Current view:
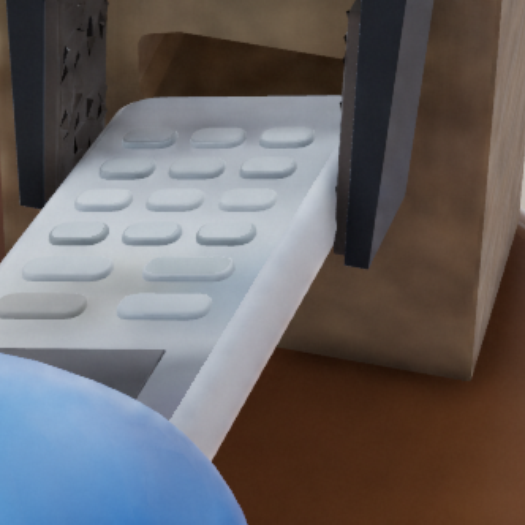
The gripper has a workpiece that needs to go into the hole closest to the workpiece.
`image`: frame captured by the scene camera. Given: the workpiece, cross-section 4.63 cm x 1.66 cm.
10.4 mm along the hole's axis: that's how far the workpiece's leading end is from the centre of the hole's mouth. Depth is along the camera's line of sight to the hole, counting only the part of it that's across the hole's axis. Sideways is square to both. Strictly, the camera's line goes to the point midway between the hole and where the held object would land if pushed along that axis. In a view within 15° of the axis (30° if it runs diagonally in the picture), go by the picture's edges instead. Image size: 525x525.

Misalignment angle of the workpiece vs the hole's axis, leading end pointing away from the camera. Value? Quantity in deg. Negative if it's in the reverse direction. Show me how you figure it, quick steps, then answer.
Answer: If it were straight, the workpiece would be seen about 39° from end-on
It's seen about 28° from end-on
Its rear end leans 39 - 28 = 11° toward the camera, so its leading end points away from the camera
Final answer: 11
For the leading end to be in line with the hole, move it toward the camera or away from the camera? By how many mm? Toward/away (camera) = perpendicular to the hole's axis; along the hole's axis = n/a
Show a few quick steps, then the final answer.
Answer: Leading end at (256, 127), hole at (273, 94)
Gap along the axis ≈ 10.4 mm
Pushed straight in, it lands at (271, 94)
Its miss has a component of 1.1 px away from the camera
Scale that way ≈ 4.39 px/mm
Offset = 1.1 / 4.39 = 0.3 mm
Final answer: Toward, 0.3 mm
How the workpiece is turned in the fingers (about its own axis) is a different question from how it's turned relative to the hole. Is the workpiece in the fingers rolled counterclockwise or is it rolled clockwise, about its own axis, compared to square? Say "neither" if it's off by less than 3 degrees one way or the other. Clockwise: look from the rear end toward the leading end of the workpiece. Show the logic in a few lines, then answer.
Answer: Across its leading end, its midline runs from (146, 128) to (369, 127)
Square in the fingers, that would run from (145, 108) to (369, 147)
So it's rolled about 11° counterclockwise
Final answer: Counterclockwise
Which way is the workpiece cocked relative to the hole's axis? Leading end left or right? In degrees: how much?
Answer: Right, 4 degrees
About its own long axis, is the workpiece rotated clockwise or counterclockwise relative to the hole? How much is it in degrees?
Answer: Counterclockwise, 11 degrees
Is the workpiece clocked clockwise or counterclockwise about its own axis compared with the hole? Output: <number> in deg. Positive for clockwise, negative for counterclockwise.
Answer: -11
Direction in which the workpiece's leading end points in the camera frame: [0.18, -0.40, 0.90]
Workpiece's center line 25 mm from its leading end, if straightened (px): (218, 213)
